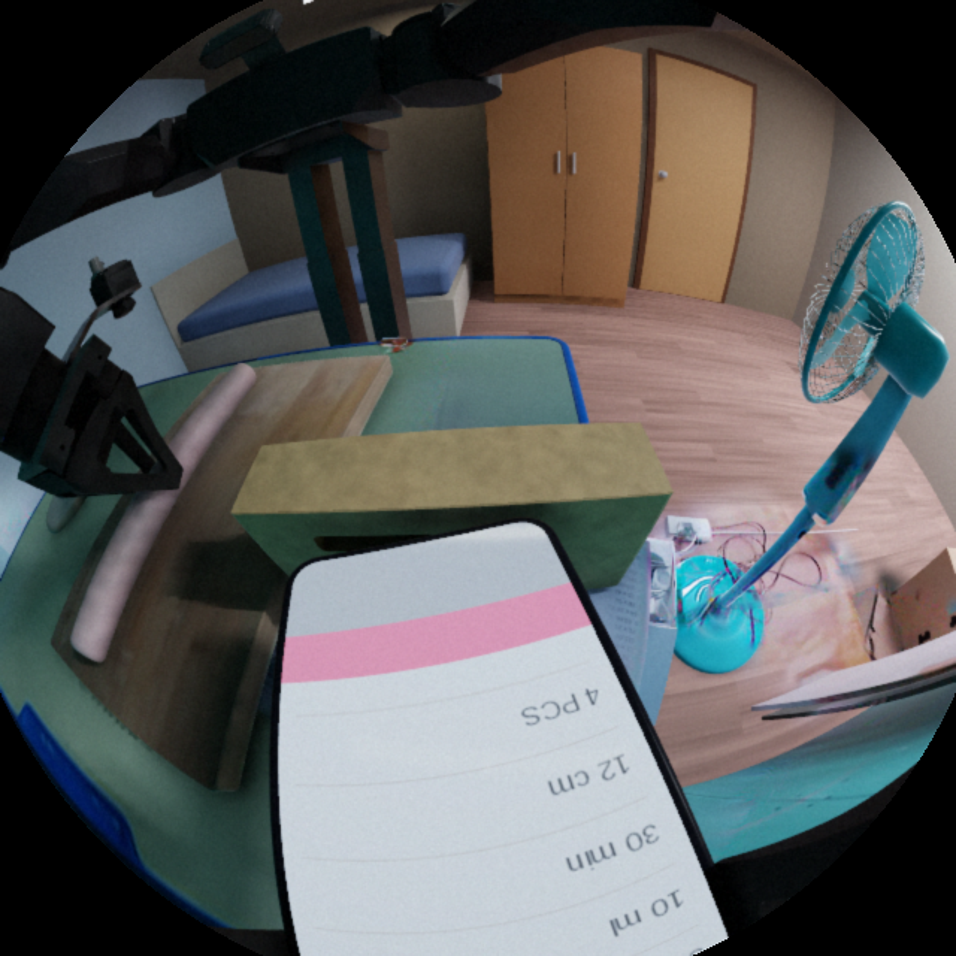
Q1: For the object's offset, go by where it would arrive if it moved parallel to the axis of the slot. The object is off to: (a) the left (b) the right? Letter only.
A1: a
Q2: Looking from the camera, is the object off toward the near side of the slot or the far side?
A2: Near side
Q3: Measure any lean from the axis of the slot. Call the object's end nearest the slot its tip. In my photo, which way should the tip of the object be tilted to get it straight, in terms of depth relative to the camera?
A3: Toward the camera
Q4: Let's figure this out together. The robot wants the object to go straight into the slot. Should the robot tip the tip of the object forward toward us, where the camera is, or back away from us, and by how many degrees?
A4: Forward toward us, 14 degrees.
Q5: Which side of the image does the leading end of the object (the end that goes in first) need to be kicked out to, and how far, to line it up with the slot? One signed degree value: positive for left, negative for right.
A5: -9°
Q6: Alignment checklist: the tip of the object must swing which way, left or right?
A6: right
